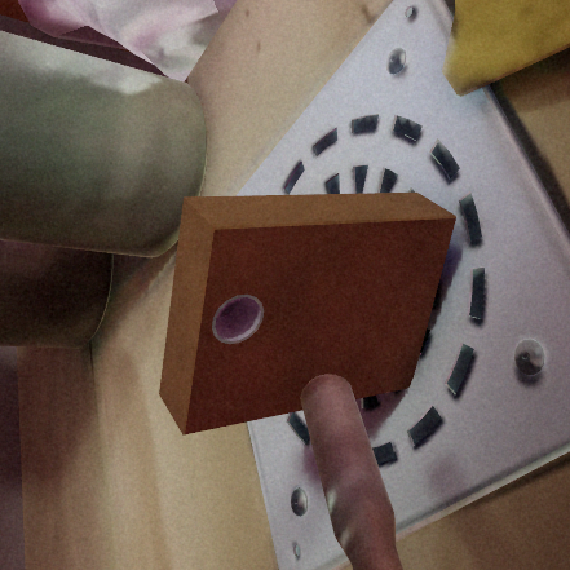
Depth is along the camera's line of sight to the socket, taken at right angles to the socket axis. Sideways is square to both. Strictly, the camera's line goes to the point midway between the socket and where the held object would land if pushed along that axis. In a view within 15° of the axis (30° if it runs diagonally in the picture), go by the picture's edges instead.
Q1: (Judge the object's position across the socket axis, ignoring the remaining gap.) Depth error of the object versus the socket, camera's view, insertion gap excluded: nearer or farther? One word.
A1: farther
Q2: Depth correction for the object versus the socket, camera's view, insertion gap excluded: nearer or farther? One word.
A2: nearer
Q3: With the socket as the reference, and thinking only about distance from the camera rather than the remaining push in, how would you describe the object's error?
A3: Further from the camera than the target
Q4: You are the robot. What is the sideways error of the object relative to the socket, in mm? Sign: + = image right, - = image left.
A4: +4.0 mm
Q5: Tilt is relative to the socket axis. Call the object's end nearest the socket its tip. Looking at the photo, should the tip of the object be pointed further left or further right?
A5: It should be pointed further left.
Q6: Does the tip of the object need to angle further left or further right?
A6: Further left
